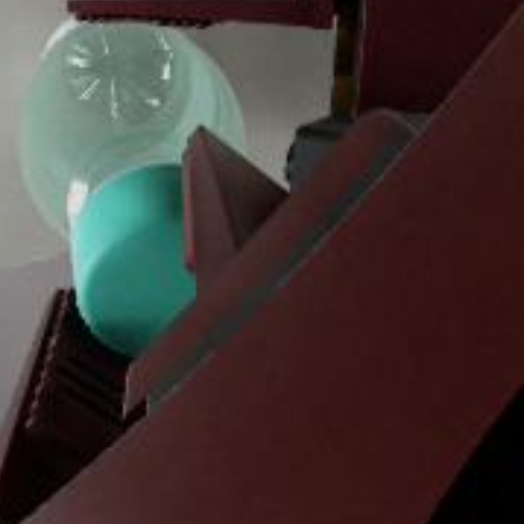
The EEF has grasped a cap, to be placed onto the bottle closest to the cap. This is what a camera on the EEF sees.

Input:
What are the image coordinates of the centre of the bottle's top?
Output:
(150, 209)
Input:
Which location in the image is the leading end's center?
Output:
(159, 240)
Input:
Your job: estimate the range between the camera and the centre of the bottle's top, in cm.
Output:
14.0 cm
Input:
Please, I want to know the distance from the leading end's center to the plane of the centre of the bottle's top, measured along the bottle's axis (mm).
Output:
11.6 mm
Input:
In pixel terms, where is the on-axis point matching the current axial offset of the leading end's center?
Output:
(156, 230)
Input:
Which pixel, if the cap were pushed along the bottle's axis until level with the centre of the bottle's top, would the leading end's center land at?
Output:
(153, 218)
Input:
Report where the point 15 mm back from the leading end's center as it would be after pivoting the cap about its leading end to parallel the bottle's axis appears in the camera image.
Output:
(169, 273)
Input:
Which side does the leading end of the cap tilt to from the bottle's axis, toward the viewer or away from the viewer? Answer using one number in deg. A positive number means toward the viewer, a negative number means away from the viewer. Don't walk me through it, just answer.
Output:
10.9
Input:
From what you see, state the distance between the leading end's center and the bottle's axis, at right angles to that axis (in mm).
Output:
2.1 mm
